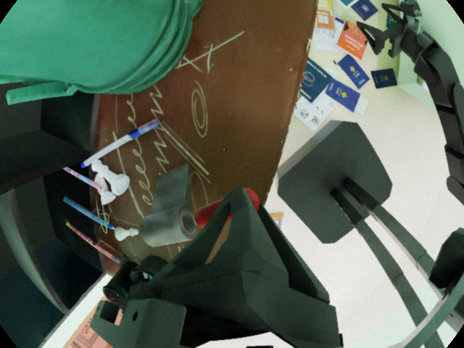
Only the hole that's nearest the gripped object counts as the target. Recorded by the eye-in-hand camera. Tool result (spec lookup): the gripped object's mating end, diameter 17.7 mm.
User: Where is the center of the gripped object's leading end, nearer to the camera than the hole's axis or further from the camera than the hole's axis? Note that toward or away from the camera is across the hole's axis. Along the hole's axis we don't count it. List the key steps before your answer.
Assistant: Leading end at [197, 220], hole at [188, 222]
Gap along the axis ≈ 4.8 mm
Pushed straight in, it lands at [193, 221]
Its miss has a component of 4.6 px further from the camera
Scale that way ≈ 0.57 px/mm
Offset = 4.6 / 0.57 = 8.1 mm
Final answer: further

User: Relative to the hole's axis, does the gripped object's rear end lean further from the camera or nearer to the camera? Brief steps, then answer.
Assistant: If it were straight, the gripped object would be seen about 61° from end-on
It's seen about 35° from end-on
Its rear end leans 61 - 35 = 26° nearer to the camera, so its leading end points further from the camera
Final answer: nearer

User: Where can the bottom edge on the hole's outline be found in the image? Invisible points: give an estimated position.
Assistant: [191, 232]

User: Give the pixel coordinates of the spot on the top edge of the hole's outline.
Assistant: [185, 211]

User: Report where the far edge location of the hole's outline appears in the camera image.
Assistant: [193, 220]

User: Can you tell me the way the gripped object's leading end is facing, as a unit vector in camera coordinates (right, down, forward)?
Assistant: [-0.68, 0.37, 0.64]

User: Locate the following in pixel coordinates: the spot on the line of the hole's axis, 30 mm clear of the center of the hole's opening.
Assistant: [219, 213]

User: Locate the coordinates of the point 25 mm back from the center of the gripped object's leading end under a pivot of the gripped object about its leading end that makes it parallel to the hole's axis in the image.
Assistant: [222, 213]
